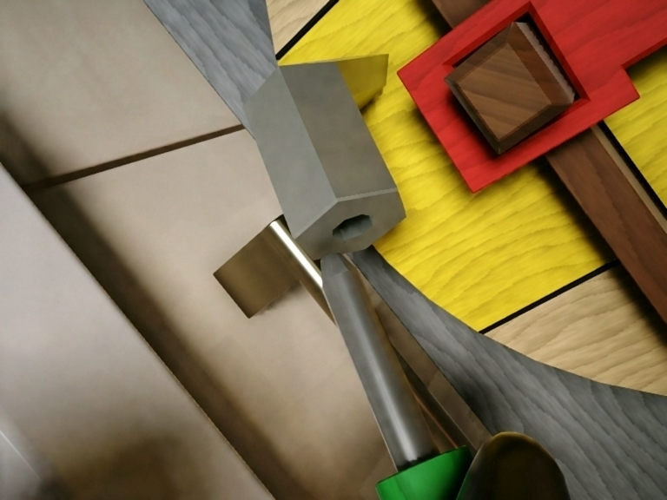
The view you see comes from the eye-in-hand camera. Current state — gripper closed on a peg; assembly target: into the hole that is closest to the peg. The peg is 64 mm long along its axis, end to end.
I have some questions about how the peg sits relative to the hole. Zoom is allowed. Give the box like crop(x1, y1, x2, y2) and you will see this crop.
crop(170, 140, 460, 430)
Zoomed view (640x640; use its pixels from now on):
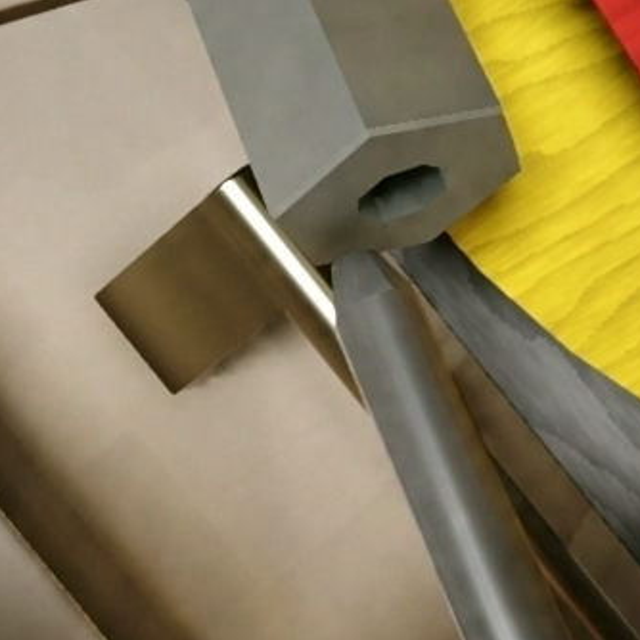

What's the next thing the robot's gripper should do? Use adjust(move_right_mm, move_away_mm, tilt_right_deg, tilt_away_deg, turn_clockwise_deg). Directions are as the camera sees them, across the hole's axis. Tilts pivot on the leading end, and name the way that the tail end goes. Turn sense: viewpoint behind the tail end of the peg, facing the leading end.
adjust(5.8, -3.6, -1, 0, 0)
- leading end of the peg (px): (352, 259)
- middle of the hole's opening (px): (403, 194)
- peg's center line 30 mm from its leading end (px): (501, 604)
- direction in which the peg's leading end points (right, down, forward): [-0.36, -0.84, 0.41]
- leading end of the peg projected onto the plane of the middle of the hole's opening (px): (344, 239)
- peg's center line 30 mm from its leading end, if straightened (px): (495, 607)
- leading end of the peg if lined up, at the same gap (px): (412, 214)
